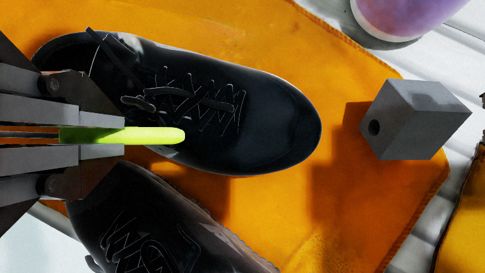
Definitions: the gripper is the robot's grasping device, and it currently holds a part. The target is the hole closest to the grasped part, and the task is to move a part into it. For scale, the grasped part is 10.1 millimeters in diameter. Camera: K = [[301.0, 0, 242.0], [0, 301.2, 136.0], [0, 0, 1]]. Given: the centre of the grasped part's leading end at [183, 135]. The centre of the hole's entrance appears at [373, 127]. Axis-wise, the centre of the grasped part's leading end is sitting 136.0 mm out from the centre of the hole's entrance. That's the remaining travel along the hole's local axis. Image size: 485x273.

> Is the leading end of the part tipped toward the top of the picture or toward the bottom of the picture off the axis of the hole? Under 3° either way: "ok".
ok
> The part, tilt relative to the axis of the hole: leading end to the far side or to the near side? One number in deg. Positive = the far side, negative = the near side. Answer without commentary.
17
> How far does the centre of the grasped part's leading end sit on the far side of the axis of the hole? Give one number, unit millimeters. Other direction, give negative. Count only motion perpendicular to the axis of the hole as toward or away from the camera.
-3.3
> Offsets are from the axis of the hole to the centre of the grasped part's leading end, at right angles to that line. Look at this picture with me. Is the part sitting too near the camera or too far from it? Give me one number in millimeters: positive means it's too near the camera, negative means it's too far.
+3.3 mm
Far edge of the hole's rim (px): [368, 127]
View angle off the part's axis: 69°
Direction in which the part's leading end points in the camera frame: [0.85, 0.01, 0.53]
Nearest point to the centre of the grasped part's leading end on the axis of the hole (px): [183, 123]
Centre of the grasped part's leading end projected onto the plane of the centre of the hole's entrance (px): [376, 138]
